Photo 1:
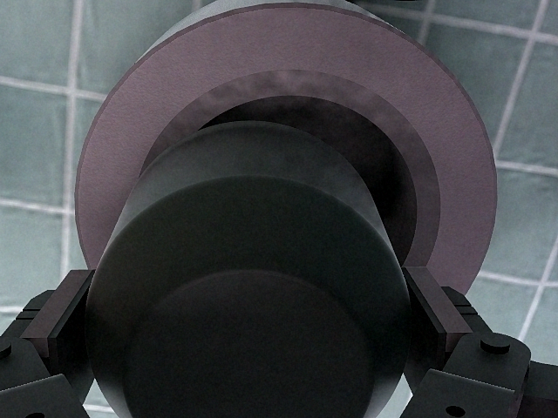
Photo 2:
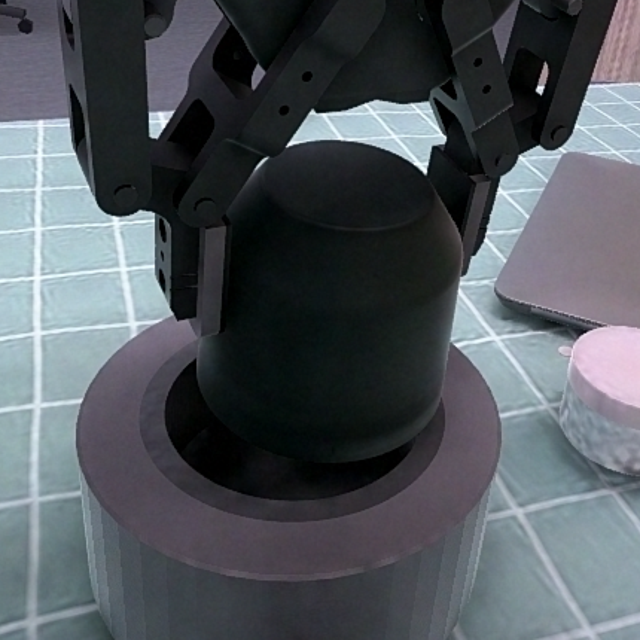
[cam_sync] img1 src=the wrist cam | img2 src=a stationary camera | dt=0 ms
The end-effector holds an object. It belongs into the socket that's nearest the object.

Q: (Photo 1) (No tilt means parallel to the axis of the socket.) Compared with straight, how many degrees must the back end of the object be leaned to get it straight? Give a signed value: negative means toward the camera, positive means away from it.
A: +6°

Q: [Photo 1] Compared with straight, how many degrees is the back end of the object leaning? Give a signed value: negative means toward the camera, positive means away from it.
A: -6°

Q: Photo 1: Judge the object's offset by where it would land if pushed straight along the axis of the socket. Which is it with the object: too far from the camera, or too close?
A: Too far from the camera, 4.9 mm.

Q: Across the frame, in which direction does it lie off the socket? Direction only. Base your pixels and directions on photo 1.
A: left

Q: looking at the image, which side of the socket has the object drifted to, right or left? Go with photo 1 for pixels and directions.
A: left
